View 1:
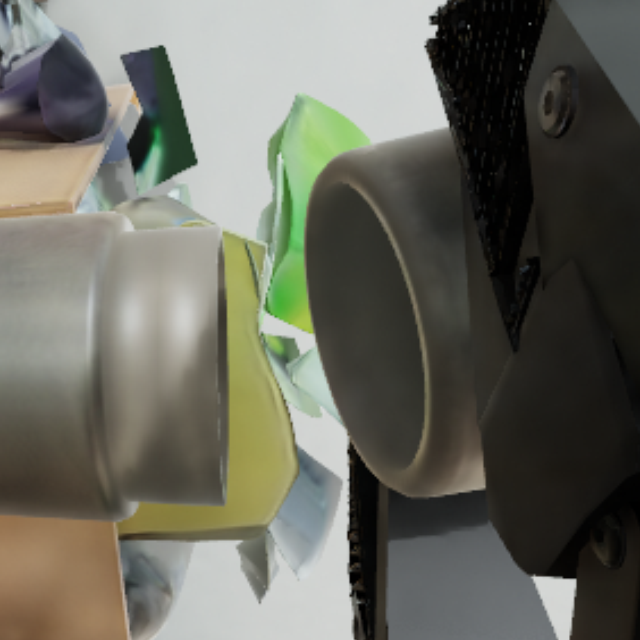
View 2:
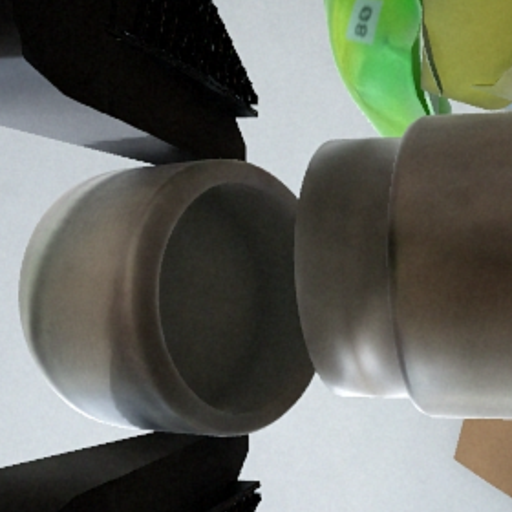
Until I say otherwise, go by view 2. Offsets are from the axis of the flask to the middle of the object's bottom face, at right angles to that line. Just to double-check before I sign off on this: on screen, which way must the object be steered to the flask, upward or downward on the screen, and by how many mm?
Upward, 6.1 mm
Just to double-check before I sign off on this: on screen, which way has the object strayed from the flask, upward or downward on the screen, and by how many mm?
Downward, 6.1 mm
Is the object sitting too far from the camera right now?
Yes
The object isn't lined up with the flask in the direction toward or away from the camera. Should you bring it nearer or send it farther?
Nearer
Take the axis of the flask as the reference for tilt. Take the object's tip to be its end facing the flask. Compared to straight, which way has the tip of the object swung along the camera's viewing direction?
Toward the camera
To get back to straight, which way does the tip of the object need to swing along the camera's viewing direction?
Away from the camera
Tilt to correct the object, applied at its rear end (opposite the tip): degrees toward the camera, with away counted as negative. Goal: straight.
14°
